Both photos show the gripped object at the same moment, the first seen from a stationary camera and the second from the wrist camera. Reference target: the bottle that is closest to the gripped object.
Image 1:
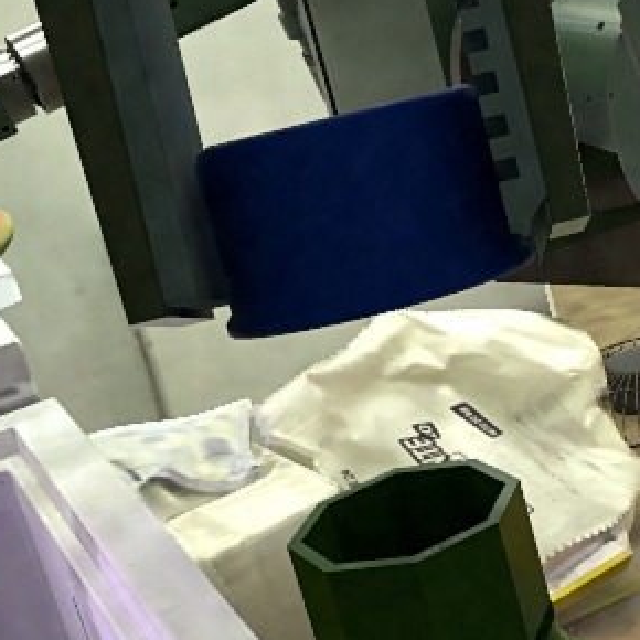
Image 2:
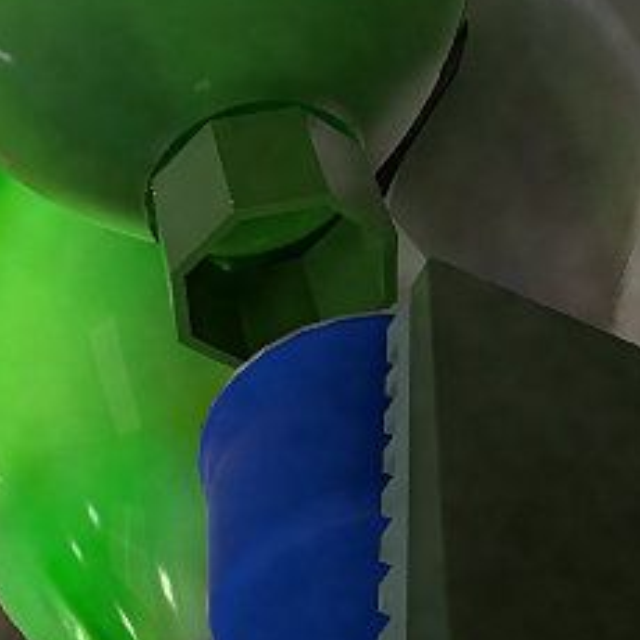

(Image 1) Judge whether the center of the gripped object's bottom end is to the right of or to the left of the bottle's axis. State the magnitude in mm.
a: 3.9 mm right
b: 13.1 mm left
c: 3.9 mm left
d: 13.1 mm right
a
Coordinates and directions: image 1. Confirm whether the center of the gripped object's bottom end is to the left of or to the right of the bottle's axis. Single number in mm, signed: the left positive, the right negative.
-3.9
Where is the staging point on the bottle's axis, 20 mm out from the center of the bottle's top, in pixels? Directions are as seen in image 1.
(355, 338)
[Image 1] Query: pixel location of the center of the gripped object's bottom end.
(383, 294)
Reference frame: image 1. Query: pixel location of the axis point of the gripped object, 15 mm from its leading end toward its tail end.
(345, 149)
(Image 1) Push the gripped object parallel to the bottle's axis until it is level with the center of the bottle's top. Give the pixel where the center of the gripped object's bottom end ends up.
(442, 508)
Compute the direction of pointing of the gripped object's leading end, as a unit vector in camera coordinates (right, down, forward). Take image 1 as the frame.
[0.23, 0.96, 0.14]
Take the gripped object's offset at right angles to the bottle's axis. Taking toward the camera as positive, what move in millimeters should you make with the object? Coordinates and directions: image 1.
-2.0 mm
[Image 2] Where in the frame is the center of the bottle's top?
(287, 288)
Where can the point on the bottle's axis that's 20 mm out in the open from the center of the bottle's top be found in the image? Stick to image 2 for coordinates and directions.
(332, 440)
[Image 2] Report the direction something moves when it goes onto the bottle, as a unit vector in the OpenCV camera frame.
[-0.24, -0.55, 0.80]
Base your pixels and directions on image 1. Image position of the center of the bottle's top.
(403, 512)
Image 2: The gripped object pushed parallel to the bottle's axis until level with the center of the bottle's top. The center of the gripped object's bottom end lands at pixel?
(317, 262)
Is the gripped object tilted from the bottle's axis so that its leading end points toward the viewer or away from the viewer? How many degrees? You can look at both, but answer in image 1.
Toward, 10°
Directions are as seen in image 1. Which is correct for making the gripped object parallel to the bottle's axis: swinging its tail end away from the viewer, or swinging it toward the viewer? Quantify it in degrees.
Toward, 10°
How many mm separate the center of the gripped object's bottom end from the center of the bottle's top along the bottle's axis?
24.3 mm
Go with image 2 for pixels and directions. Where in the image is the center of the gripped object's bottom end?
(379, 448)
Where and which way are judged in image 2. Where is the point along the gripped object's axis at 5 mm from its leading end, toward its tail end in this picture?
(385, 493)
